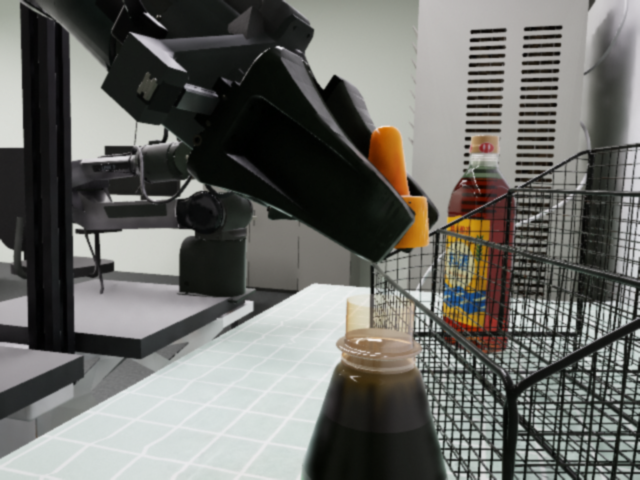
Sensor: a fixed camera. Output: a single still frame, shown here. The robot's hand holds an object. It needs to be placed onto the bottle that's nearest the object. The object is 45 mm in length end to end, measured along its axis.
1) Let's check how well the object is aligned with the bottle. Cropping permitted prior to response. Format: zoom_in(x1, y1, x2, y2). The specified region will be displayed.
zoom_in(220, 90, 540, 410)
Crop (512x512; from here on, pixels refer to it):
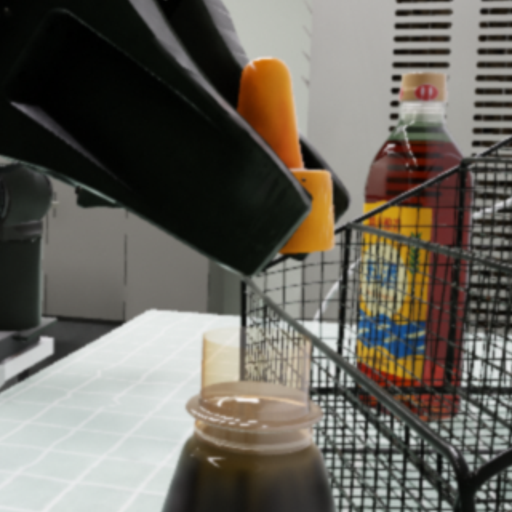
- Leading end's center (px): (266, 248)
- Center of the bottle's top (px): (254, 395)
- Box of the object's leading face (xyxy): [200, 243, 334, 253]
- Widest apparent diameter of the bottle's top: 111 px
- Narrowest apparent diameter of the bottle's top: 30 px
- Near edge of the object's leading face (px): (266, 253)
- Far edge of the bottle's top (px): (255, 381)
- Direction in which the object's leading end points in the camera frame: [0.01, 1.00, 0.06]
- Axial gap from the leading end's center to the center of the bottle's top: 0.0342 m
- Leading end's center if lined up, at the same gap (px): (260, 250)
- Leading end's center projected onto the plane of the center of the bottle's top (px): (261, 389)
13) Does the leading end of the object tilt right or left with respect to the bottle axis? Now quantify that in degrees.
Right, 3°
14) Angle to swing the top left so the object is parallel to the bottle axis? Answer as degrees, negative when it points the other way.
-3
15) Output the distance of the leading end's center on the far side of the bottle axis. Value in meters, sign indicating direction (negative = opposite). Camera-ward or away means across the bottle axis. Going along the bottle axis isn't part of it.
0.0051
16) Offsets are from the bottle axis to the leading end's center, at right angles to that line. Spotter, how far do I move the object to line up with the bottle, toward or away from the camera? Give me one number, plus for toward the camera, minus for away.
+5.1 mm
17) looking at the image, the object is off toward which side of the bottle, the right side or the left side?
the right side
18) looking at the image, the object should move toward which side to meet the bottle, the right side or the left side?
the left side
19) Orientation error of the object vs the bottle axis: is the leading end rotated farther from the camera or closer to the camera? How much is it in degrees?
Closer, 1°
